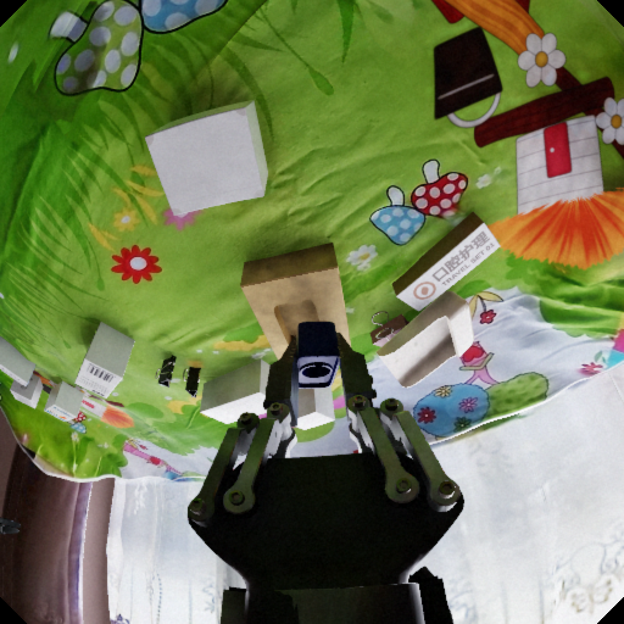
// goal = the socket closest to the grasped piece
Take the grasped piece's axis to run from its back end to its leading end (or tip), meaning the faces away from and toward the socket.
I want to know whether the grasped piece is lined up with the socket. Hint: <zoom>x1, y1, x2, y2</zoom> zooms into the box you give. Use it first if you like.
<zoom>240, 270, 370, 400</zoom>
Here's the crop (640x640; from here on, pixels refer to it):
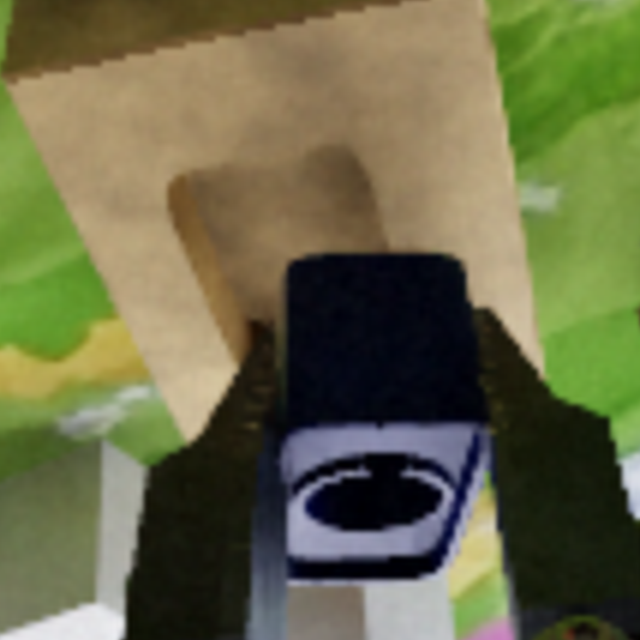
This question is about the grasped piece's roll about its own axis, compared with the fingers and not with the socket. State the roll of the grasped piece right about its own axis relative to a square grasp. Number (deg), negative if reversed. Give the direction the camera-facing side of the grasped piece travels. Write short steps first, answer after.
Across its leading end, its midline runs from (273, 344) to (447, 342)
Square in the fingers, that would run from (274, 352) to (448, 333)
So it's rolled about 11° right
Final answer: +11
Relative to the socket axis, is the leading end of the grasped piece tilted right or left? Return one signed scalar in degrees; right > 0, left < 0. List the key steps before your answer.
Leading end at (361, 343)
20 mm back along its center line: (371, 480)
If it were straight, that would be at (372, 471)
The difference has a component of 1.3 px left
At about 7.97 px/mm, that's 1.3 / 7.97 = 0.2 mm
Its back end leans asin(0.2 / 20) = 1° that way, so its leading end points right
Final answer: +1
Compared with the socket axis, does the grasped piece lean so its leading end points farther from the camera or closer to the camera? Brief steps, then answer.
If it were straight, the grasped piece would be seen about 53° from end-on
It's seen about 59° from end-on
Its back end leans 59 - 53 = 6° farther from the camera, so its leading end points closer to the camera
Final answer: closer
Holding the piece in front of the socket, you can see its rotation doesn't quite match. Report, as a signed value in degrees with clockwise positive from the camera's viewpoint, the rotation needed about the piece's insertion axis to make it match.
-15 degrees
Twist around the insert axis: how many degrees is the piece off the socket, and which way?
15°, clockwise
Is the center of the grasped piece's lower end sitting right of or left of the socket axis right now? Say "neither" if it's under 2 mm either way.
right
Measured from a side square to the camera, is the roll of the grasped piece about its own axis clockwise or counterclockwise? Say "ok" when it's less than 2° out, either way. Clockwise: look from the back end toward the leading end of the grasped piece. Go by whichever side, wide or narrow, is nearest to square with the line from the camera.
clockwise
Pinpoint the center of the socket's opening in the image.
(298, 281)
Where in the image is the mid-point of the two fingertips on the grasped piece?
(377, 329)
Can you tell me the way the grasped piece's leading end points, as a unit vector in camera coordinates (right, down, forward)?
[-0.06, -0.80, 0.59]
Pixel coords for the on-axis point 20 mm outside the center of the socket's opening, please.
(304, 400)
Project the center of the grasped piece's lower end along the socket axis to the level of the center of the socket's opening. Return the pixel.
(355, 275)
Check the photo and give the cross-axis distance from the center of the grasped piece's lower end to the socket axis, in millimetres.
8.0 mm
